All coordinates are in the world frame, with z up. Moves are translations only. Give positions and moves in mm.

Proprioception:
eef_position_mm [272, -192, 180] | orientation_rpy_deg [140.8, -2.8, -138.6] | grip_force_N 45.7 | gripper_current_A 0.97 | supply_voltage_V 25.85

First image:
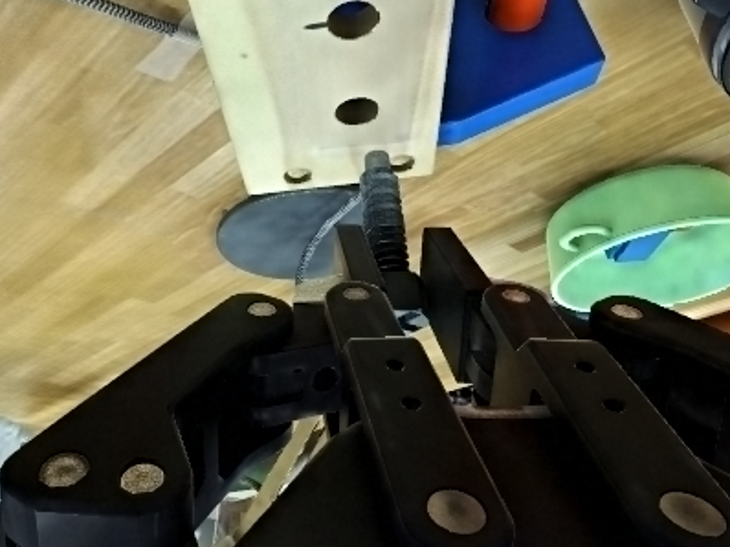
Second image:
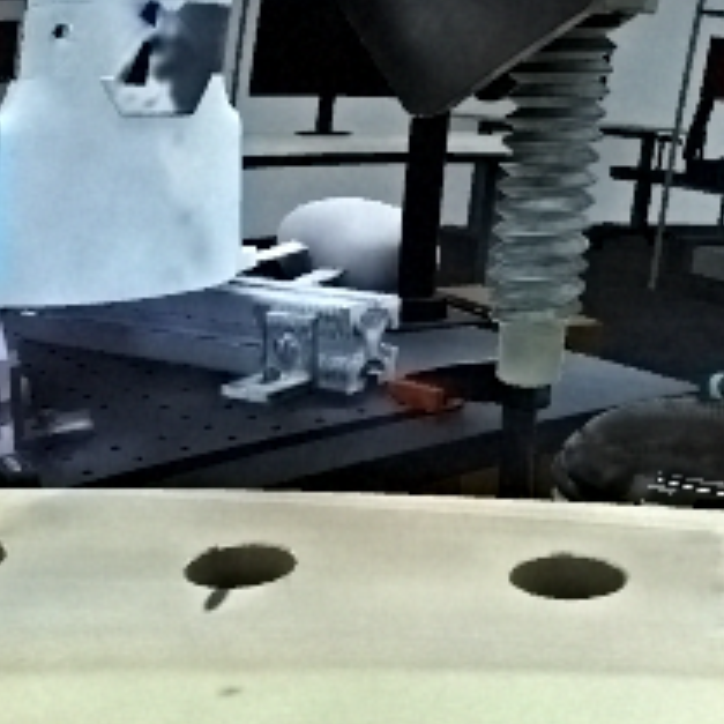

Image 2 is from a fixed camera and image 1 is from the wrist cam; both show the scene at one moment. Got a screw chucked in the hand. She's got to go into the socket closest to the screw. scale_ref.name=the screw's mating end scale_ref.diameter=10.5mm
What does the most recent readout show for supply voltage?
25.85 V
